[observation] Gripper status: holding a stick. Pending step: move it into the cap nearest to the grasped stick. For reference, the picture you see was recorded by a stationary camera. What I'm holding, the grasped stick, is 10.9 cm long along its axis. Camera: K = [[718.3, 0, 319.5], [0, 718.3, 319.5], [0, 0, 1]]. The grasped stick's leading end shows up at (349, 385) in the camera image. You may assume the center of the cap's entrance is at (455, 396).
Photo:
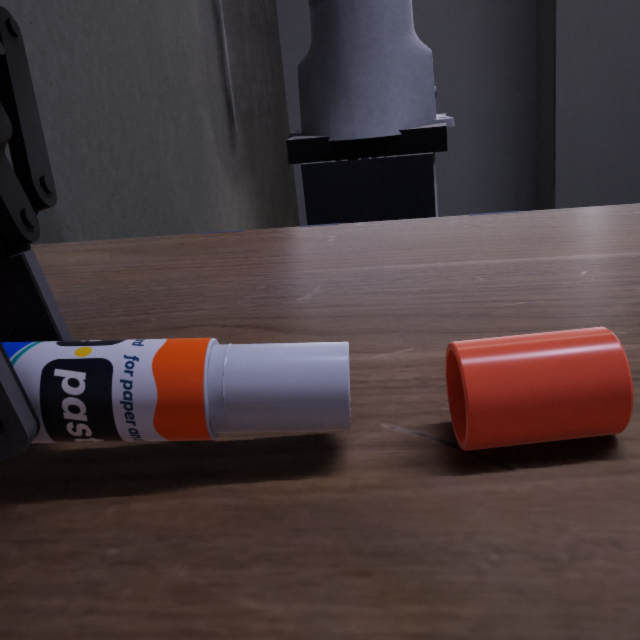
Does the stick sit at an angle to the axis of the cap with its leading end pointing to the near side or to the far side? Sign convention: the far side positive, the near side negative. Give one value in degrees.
-1.4
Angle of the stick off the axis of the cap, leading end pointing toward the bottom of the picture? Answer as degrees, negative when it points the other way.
4.9
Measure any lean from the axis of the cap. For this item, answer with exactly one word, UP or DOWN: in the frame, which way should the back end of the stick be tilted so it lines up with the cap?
DOWN
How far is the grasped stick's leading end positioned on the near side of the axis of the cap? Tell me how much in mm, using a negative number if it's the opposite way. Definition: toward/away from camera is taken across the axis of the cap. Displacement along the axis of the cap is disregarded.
-2
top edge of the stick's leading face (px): (348, 341)
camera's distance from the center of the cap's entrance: 16.9 cm
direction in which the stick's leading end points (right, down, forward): [1.00, -0.02, -0.04]
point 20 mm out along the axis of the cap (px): (369, 405)
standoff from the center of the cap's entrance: 24 mm
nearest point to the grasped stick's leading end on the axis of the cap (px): (352, 407)
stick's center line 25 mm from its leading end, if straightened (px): (243, 397)
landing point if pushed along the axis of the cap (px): (452, 375)
